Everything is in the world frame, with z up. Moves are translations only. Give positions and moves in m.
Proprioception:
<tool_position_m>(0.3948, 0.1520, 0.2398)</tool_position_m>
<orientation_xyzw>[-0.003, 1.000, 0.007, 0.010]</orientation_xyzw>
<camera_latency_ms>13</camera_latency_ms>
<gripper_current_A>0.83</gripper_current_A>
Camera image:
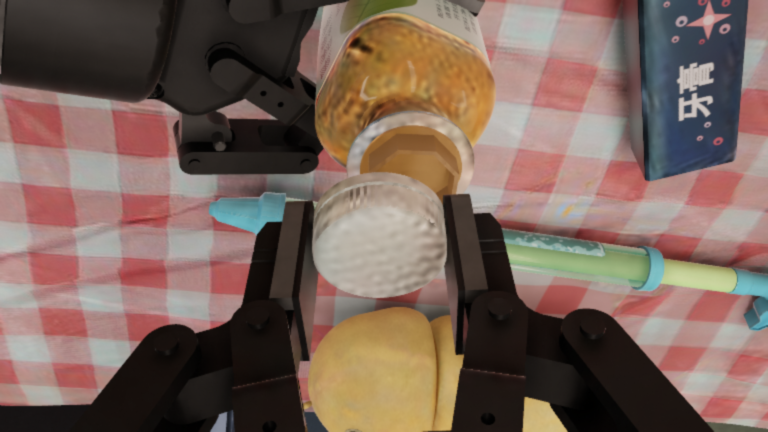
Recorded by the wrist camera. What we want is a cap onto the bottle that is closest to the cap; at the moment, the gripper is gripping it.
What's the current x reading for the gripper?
0.3948

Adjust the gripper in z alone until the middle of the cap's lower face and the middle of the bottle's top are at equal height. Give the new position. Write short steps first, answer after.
Now at (0.3948, 0.1520, 0.2398)
Move by (0.0000, 0.0000, -0.0306)
x: 0.3948 + 0.0000 = 0.3948
y: 0.1520 + 0.0000 = 0.1520
z: 0.2398 - 0.0306 = 0.2092
=> (0.3948, 0.1520, 0.2092)
